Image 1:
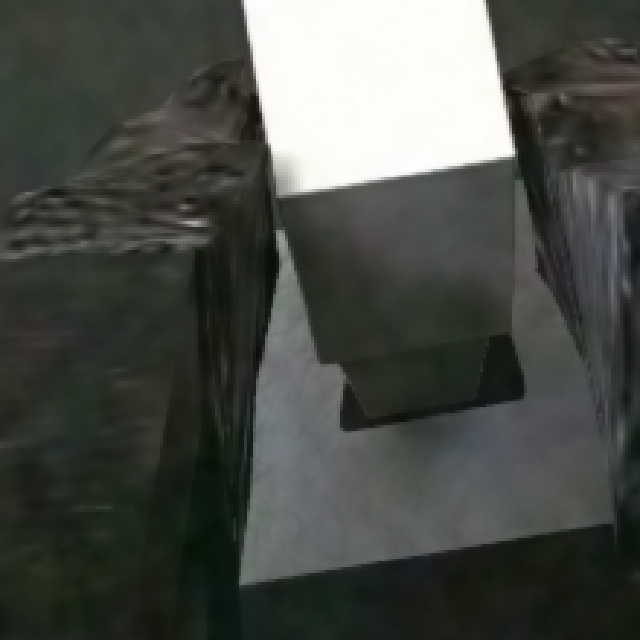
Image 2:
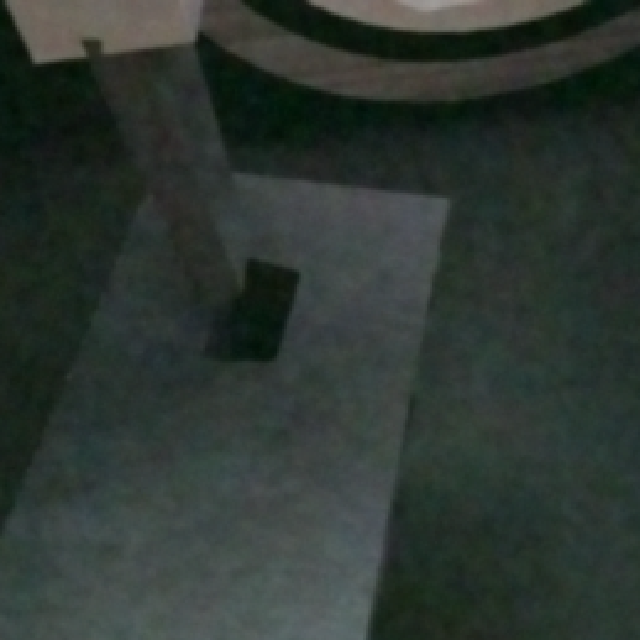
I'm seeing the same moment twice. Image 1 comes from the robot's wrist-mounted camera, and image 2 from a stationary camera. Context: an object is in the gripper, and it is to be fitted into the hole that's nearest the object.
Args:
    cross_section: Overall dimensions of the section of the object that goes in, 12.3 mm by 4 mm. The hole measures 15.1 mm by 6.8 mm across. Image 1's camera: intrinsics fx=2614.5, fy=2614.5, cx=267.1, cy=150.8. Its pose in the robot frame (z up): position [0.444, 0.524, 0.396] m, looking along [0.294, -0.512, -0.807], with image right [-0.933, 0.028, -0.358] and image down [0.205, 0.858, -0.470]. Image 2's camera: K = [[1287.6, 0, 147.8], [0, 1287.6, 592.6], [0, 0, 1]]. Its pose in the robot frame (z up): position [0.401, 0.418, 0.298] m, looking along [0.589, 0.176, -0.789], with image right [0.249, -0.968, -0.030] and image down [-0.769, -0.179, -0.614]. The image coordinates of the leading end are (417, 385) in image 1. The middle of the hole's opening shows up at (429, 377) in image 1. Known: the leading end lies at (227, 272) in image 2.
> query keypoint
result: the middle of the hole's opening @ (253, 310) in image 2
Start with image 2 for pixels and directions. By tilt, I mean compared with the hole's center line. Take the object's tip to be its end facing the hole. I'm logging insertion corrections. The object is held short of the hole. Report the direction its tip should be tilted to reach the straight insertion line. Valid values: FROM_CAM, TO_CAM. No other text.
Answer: TO_CAM
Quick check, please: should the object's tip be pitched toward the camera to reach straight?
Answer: Yes
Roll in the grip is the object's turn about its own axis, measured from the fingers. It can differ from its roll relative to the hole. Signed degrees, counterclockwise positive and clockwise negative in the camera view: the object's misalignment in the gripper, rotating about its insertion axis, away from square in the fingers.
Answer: 6°
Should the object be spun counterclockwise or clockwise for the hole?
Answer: Clockwise
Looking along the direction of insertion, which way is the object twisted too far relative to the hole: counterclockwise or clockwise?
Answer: counterclockwise
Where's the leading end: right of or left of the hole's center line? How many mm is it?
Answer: left, 3 mm
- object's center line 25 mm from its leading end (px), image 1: (405, 292)
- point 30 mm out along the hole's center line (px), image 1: (296, 203)
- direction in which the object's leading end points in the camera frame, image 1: [0.09, 0.33, 0.94]
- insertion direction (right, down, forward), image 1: [0.36, 0.47, 0.81]
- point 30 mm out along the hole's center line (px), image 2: (267, 1)
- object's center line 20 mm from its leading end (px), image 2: (170, 113)
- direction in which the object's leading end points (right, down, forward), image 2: [0.28, 0.41, 0.87]
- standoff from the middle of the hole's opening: 4 mm
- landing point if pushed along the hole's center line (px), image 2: (226, 307)
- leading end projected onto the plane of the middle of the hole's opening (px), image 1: (433, 406)
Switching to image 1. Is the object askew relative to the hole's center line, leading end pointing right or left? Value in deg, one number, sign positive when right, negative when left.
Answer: -16
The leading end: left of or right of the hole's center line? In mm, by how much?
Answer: 0 mm
